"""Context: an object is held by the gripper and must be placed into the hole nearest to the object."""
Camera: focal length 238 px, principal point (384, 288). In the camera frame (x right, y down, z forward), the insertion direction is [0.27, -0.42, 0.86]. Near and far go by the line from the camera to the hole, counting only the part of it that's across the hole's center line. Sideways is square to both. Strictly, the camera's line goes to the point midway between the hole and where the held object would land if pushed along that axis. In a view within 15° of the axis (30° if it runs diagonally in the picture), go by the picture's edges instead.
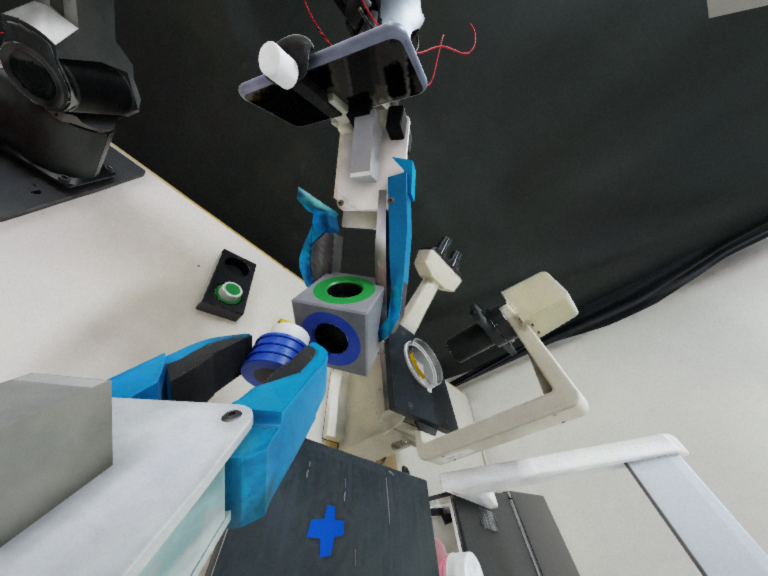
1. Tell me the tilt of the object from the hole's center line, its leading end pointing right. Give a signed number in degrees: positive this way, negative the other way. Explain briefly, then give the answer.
Leading end at (290, 334)
30 mm back along its center line: (276, 366)
If it were straight, that would be at (265, 359)
The difference has a component of 12.9 px right
At about 1.39 px/mm, that's 12.9 / 1.39 = 9.3 mm
Its rear end leans asin(9.3 / 30) = 18° that way, so its leading end points left
Final answer: -18

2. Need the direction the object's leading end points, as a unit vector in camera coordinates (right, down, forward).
[0.05, -0.62, 0.78]

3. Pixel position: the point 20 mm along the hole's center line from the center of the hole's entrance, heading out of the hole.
(318, 355)

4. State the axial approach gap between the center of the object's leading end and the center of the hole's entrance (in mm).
16.9

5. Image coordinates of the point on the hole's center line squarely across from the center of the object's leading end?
(320, 352)

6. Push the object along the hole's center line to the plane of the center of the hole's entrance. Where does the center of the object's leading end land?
(302, 323)
